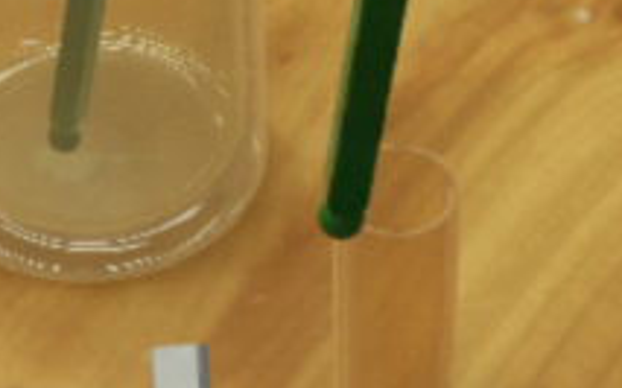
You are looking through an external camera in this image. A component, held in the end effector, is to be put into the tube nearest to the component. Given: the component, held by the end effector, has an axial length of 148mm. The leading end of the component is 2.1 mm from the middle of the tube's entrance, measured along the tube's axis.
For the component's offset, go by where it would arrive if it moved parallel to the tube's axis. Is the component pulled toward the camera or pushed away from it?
pulled
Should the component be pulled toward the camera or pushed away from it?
pushed
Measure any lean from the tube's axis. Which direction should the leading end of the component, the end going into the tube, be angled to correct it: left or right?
right
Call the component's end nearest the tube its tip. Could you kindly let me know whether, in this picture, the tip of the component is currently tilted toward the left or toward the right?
The tip is tilted toward the left.
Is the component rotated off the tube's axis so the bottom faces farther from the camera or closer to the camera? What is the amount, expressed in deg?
farther, 4°
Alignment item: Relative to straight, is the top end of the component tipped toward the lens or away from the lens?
The top end is tipped 4° toward the lens.
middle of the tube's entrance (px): [397, 190]
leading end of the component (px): [338, 230]
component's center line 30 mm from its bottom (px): [376, 23]
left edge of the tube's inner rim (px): [342, 189]
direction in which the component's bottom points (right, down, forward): [-0.11, 0.64, 0.76]
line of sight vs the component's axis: 38°
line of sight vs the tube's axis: 42°
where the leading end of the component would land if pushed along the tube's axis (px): [338, 244]
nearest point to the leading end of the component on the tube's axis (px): [397, 176]
